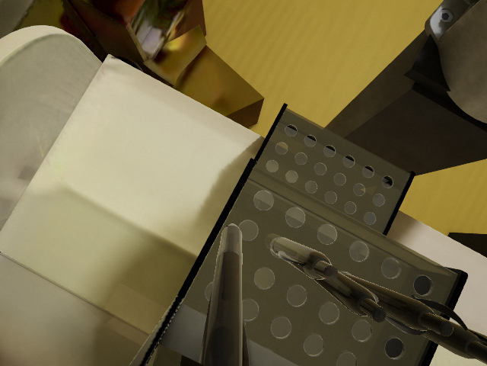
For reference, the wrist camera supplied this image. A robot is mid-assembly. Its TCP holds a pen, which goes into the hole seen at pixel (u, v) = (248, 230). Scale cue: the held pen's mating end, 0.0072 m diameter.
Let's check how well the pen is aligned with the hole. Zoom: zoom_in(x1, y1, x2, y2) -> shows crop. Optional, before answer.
zoom_in(180, 180, 280, 280)
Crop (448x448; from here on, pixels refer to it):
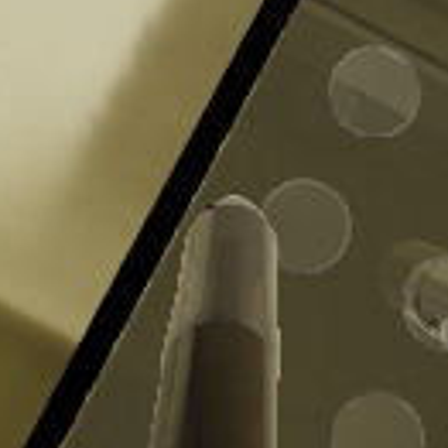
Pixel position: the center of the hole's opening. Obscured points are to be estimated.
(305, 226)
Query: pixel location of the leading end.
(234, 207)
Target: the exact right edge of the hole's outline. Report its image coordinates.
(349, 226)
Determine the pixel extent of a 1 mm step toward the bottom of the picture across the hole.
8.1
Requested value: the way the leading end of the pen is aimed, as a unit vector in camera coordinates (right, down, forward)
[0.00, -0.17, 0.99]
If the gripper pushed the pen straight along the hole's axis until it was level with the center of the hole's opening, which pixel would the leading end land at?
(234, 207)
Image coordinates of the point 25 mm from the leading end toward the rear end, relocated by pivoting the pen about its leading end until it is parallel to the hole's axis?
(236, 210)
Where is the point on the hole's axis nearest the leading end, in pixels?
(306, 227)
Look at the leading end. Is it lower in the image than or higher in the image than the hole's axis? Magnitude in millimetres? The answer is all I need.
Higher, 2.4 mm
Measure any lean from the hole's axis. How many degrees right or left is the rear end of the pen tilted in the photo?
2° left.
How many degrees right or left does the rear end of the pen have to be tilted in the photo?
2° right.
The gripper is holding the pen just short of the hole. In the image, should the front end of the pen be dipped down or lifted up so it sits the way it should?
down
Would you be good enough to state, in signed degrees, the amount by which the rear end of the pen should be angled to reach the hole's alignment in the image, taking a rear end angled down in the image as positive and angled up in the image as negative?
-15°
